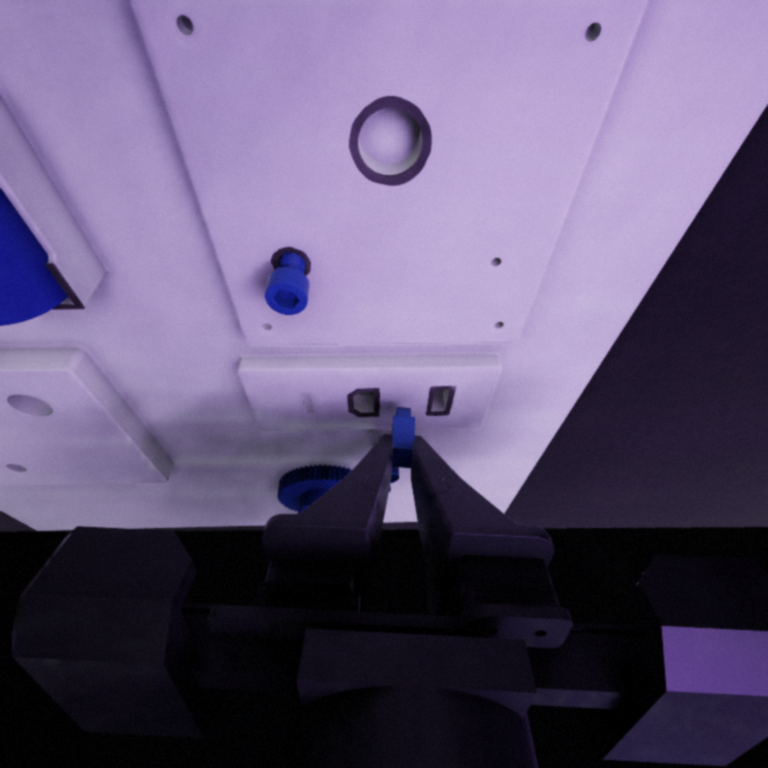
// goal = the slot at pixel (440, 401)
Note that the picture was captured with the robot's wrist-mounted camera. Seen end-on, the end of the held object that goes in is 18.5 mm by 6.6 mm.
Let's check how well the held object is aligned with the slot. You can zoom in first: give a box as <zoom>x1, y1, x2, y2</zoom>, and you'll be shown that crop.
<zoom>350, 370, 490, 510</zoom>
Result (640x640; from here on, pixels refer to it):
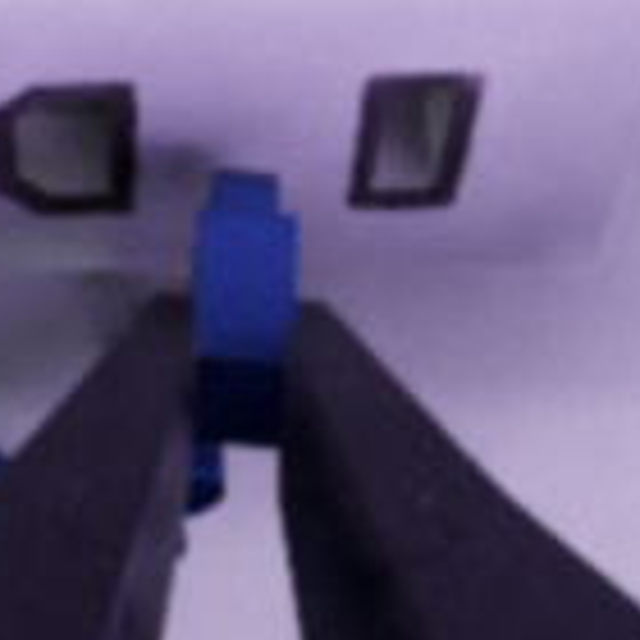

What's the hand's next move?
Tilt the held object's back end 24° to the far side, pivoting on its leading end. Turn it 3° counterclockwise, as seen from its back end. Shift the held object 19.4 mm right. Then push it straight in.

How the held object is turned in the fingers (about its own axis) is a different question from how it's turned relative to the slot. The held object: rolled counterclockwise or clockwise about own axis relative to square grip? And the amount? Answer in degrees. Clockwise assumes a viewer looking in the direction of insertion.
3° clockwise

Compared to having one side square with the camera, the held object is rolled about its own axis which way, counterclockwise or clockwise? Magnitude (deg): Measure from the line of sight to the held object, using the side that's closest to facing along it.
6° clockwise
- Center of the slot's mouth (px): (412, 144)
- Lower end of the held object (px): (236, 247)
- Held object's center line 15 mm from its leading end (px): (237, 332)
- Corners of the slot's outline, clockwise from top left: (388, 89), (460, 88), (435, 195), (367, 196)
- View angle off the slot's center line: 55°
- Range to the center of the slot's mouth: 20.7 cm
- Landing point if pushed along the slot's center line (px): (230, 160)
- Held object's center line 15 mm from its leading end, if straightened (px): (245, 375)
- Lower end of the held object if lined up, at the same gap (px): (424, 231)
